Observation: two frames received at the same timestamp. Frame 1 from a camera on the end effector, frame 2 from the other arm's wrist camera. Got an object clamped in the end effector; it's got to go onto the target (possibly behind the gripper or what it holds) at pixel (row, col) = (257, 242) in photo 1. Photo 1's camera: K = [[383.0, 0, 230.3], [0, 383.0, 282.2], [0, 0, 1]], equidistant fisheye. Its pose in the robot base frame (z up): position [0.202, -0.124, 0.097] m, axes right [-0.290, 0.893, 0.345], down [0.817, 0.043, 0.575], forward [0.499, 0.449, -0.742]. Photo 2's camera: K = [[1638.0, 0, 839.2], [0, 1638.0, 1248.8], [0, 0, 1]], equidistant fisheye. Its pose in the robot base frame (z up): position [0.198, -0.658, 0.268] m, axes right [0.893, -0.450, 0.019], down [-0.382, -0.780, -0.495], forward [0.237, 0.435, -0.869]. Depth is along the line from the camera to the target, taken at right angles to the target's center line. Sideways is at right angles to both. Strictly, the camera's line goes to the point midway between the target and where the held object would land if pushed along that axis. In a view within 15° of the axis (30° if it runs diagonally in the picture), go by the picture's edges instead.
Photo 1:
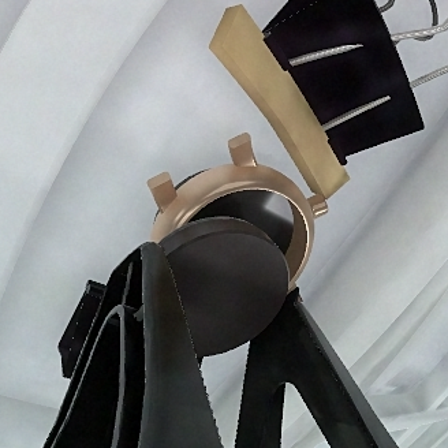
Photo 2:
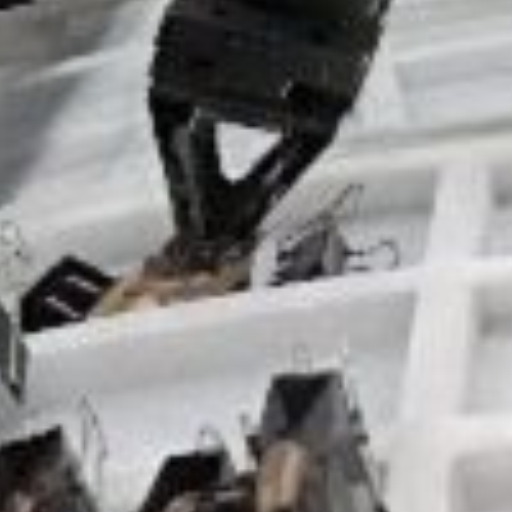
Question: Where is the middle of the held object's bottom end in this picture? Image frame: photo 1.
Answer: (208, 283)

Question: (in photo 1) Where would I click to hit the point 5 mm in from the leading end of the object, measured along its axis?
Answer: (215, 296)

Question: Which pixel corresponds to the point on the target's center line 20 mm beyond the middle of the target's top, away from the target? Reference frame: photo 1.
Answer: (280, 312)

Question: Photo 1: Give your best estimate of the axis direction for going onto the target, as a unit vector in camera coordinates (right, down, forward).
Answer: [-0.35, -0.58, 0.74]

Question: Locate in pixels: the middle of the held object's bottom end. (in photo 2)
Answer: (213, 253)

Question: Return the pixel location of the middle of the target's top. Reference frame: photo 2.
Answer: (194, 256)

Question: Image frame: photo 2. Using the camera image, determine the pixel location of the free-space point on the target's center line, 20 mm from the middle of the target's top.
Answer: (183, 208)

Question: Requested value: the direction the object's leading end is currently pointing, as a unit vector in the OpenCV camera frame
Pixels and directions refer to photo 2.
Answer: [-0.02, 0.50, 0.87]

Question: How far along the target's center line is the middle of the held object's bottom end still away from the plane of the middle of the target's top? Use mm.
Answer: 2.0 mm

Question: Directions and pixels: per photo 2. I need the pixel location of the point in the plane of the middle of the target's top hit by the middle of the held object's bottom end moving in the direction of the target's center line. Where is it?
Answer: (214, 258)

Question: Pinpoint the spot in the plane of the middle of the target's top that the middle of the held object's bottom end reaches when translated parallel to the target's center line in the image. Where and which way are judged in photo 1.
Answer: (206, 278)

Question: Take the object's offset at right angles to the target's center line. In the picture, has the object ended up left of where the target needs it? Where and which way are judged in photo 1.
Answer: Yes

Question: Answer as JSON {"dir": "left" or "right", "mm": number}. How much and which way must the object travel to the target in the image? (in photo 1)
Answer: {"dir": "right", "mm": 9.8}
